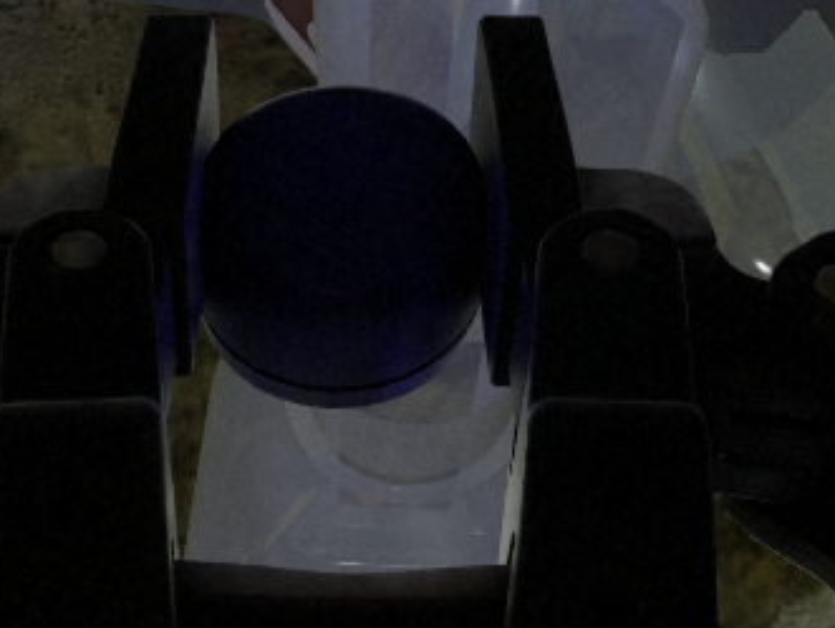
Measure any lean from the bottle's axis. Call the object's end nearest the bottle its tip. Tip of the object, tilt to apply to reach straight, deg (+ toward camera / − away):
-7°
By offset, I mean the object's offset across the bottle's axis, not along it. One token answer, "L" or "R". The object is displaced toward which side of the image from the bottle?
L
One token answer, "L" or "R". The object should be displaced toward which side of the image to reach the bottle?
R
